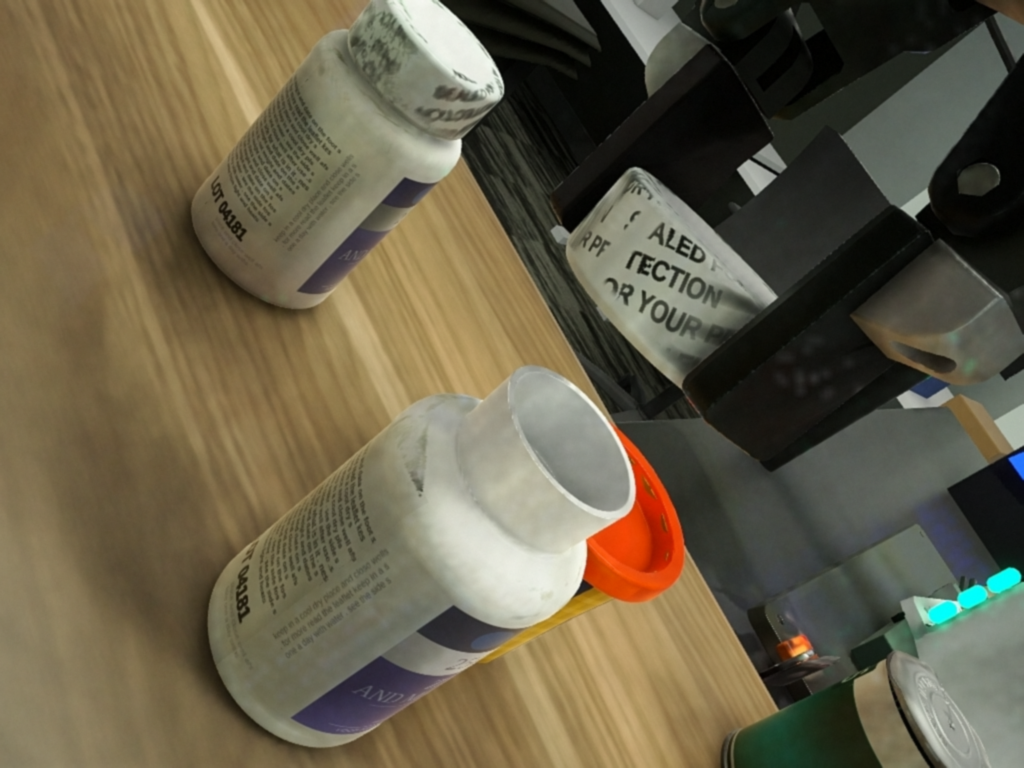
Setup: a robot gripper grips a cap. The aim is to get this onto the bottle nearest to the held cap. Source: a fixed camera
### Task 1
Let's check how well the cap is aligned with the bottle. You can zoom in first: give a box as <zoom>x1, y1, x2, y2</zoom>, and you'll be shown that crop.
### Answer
<zoom>320, 210, 730, 620</zoom>
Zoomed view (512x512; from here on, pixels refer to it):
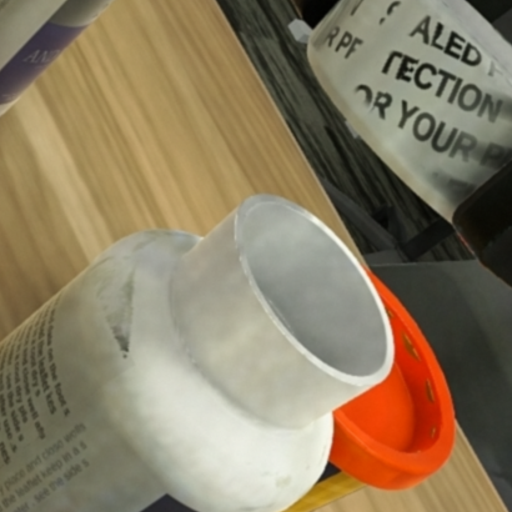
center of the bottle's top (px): [317, 285]
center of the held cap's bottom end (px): [409, 148]
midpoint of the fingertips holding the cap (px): [391, 154]
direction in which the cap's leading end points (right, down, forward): [-0.67, 0.68, 0.31]
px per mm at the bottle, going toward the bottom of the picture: 7.3
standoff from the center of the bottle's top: 23 mm
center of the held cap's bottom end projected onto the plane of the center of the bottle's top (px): [285, 244]

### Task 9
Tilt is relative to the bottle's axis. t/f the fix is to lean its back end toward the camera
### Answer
true

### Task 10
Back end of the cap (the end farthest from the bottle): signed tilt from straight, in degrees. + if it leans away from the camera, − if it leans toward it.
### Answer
9°

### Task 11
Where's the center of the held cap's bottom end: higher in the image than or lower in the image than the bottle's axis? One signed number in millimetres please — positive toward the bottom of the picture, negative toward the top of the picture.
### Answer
-7

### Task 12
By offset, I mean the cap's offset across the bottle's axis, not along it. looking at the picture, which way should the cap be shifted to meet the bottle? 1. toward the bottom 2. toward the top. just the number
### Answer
1

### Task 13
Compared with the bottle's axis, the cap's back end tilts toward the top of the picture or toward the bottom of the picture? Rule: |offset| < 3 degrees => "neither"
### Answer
up

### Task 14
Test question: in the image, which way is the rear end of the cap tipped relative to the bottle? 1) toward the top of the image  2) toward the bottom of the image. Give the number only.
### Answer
1
